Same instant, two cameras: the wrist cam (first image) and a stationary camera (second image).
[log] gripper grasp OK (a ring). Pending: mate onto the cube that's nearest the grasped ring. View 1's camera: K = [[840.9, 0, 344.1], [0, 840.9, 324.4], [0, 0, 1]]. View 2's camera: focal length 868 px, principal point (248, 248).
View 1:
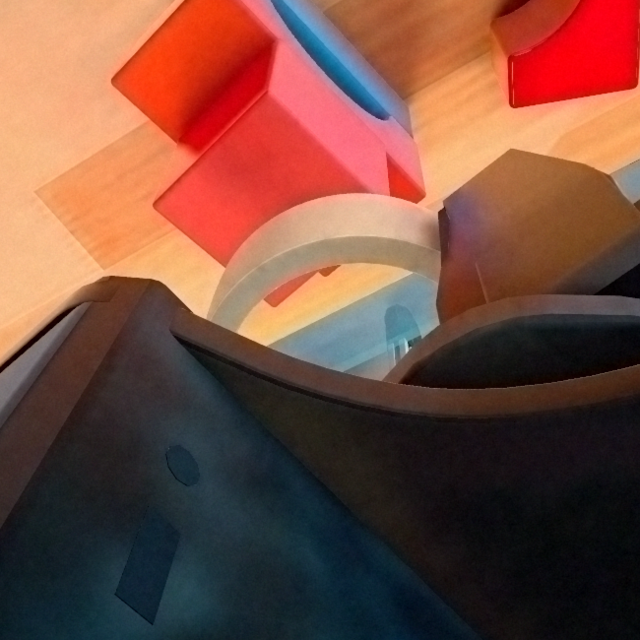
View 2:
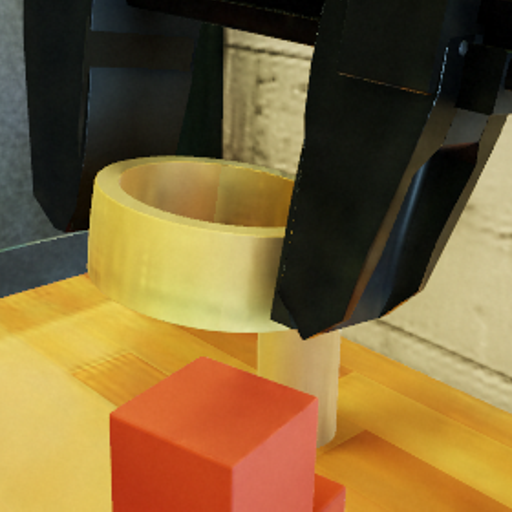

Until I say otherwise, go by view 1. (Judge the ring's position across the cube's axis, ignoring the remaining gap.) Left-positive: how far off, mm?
-14 mm
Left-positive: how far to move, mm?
14 mm
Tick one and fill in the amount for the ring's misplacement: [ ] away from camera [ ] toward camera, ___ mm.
Away from camera, 2 mm
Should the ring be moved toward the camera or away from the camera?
toward the camera
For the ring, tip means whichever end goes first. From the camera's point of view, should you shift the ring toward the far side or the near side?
The near side
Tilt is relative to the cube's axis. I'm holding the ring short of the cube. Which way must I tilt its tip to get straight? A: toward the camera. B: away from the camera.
A
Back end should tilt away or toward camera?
away
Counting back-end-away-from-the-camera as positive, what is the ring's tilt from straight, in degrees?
-8 degrees
